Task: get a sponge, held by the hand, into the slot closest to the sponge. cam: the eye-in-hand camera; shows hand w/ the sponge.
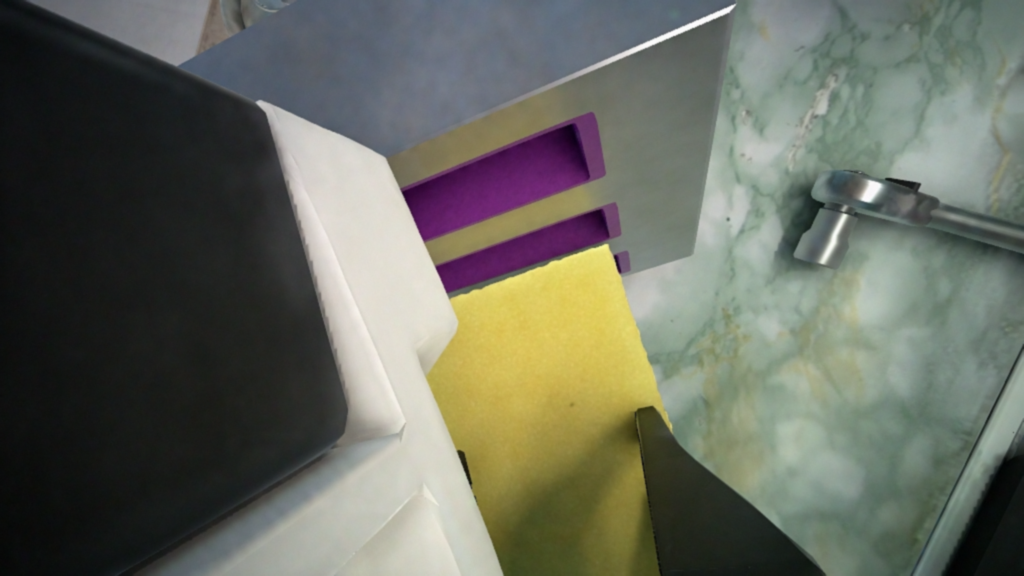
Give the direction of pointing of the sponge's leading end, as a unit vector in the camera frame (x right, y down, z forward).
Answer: [-0.29, -0.95, 0.13]
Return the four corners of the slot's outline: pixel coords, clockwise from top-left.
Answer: [376, 287], [602, 207], [611, 237], [414, 303]
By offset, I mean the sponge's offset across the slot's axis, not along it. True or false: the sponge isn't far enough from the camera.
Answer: False
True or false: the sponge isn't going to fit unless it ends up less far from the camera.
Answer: True
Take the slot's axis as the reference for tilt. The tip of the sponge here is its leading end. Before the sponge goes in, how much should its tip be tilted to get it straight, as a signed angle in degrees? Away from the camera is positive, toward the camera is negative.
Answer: +11°
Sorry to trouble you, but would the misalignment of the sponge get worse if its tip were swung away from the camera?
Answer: No
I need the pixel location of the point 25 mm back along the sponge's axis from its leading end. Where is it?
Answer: [530, 356]
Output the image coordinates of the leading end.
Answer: [507, 282]
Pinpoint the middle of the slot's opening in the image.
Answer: [496, 261]
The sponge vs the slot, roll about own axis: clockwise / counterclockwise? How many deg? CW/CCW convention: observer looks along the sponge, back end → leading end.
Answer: 1° counterclockwise
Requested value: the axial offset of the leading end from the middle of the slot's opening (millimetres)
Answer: 4.0
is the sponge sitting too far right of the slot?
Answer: yes
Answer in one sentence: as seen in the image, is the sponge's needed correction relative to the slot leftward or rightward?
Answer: Its needed correction is leftward.
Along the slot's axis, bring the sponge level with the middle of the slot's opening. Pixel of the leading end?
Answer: [505, 271]
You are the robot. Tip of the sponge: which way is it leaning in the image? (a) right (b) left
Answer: b
